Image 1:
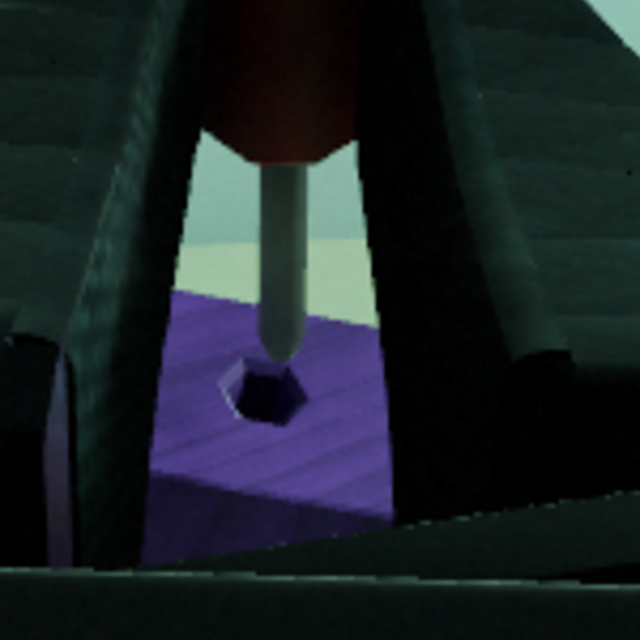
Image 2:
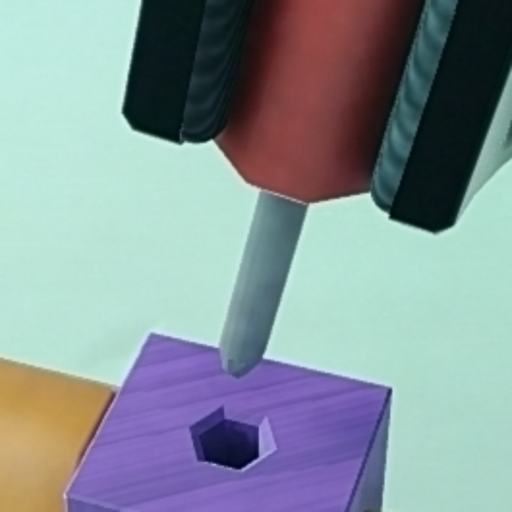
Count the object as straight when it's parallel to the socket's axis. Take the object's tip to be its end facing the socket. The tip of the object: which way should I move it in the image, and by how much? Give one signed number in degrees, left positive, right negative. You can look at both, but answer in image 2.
-12°

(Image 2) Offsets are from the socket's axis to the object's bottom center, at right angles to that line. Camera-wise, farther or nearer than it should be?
Farther

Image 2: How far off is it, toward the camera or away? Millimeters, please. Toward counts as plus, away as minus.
-2.5 mm
